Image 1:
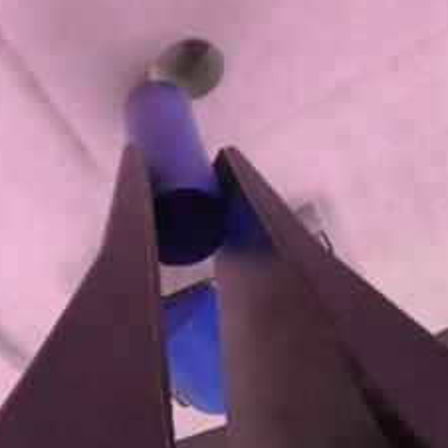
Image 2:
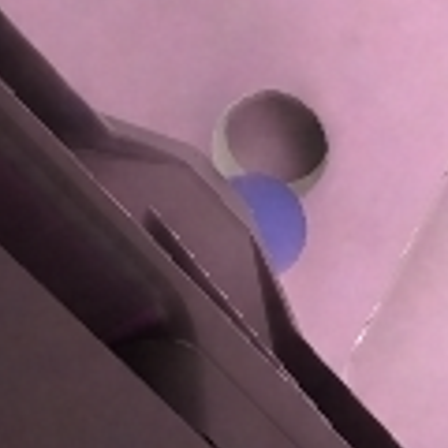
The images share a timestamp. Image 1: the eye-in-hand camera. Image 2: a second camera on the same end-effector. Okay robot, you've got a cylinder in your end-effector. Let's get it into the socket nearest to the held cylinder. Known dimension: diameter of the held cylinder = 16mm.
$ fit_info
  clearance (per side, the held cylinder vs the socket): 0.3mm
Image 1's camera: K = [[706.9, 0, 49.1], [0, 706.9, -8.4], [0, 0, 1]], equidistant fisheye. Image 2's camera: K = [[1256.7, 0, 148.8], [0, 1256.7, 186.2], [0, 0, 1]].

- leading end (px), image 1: [156, 111]
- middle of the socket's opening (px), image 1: [187, 70]
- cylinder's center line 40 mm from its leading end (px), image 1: [177, 202]
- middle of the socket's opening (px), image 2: [269, 148]
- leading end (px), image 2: [254, 226]
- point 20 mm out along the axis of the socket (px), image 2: [254, 178]
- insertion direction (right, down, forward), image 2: [0.19, -0.23, 0.96]
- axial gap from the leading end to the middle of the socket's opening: 4.9 mm
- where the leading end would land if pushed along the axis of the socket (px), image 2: [257, 218]
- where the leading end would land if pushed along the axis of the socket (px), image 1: [153, 99]
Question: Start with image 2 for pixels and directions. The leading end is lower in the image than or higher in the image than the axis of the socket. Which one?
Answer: lower
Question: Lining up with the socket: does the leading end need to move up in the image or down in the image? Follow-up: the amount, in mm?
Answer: up, 10.7 mm
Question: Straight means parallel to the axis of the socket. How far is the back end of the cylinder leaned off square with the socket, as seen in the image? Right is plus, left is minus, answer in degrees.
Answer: -10°
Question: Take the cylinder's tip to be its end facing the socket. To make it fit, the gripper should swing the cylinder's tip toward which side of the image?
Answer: Left
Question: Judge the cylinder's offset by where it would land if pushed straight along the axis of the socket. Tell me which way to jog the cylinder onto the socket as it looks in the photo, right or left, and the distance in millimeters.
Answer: Right, 1.5 millimeters
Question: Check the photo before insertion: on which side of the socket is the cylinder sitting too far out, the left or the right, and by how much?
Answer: The left, 1.5 mm
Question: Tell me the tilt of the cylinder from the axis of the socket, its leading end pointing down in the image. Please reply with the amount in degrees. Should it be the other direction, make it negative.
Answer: 8
